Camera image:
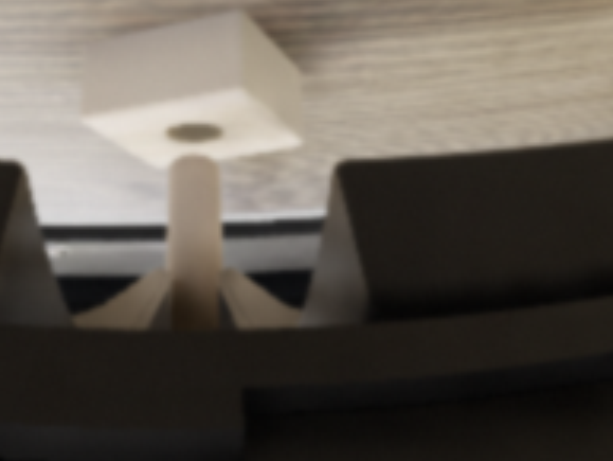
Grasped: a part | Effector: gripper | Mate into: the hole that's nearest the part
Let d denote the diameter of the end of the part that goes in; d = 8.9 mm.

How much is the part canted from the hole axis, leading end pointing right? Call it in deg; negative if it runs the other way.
+0.5

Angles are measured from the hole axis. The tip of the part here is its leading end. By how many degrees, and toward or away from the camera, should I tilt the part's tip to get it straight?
19.7 degrees, toward the camera.

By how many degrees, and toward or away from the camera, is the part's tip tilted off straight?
19.7 degrees, away from the camera.
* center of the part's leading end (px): [194, 168]
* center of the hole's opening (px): [194, 134]
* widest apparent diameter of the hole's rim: 57 px
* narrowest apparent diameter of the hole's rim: 19 px
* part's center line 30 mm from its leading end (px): [193, 317]
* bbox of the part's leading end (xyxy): [168, 152, 220, 183]
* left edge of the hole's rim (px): [166, 134]
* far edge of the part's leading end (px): [194, 183]
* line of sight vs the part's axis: 51.6°
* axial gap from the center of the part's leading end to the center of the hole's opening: 0.6 cm
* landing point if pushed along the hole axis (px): [194, 135]
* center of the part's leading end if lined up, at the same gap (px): [194, 167]
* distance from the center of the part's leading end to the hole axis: 0.0 cm
